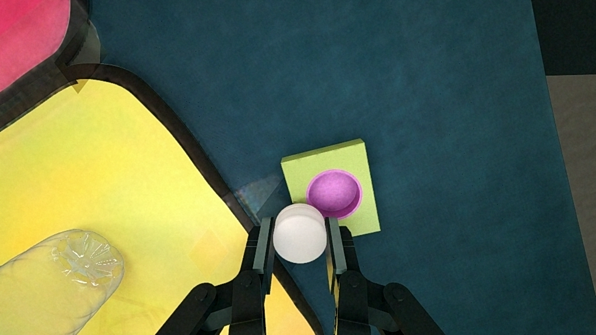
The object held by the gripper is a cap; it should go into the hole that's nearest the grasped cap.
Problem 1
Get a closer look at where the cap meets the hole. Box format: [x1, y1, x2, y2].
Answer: [240, 140, 420, 320]
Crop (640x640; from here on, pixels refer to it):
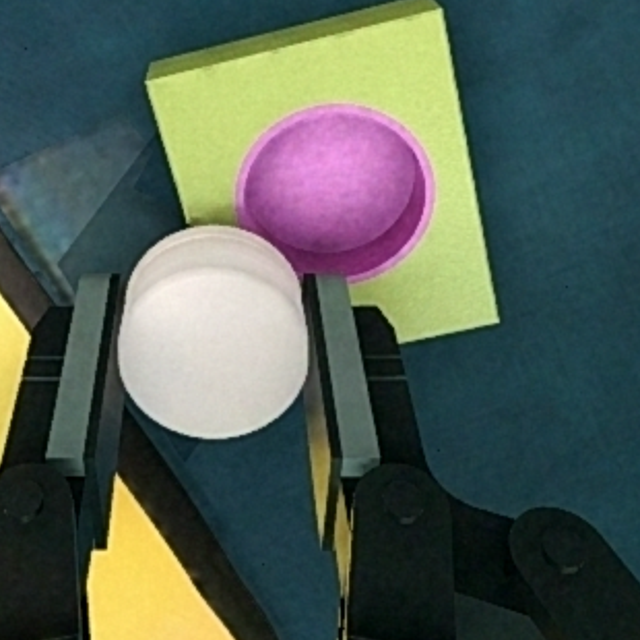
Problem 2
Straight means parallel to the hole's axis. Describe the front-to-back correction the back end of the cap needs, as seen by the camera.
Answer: Leaning away from the camera
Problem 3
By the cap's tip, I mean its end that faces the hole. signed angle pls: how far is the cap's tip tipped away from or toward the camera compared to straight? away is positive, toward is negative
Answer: +3°
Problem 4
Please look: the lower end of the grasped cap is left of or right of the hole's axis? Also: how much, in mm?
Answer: Left, 24.4 mm
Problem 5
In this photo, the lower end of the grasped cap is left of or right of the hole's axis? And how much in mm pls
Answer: Left, 24.4 mm
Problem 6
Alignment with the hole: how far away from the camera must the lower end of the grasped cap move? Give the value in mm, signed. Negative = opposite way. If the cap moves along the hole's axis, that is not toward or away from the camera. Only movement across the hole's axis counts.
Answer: -12.2
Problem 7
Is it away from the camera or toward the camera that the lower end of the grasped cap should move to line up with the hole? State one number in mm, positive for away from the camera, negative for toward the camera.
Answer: -12.2
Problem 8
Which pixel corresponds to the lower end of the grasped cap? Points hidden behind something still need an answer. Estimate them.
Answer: [213, 306]
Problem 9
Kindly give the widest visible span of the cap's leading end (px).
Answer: 177 px
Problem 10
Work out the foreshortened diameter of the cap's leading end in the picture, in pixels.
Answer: 158 px
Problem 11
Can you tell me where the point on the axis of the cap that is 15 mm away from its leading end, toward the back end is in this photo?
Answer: [213, 352]
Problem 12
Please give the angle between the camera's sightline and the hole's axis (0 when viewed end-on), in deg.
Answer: 26°
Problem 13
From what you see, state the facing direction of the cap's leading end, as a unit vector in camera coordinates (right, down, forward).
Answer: [0.01, -0.28, 0.96]
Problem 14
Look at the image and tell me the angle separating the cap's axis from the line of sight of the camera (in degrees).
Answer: 29°
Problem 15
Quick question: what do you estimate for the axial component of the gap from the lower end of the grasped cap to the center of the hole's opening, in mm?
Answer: 14.0 mm
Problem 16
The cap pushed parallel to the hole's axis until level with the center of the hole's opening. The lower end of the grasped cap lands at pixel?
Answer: [214, 267]
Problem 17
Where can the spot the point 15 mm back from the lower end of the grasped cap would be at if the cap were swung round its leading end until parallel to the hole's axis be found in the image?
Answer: [212, 356]
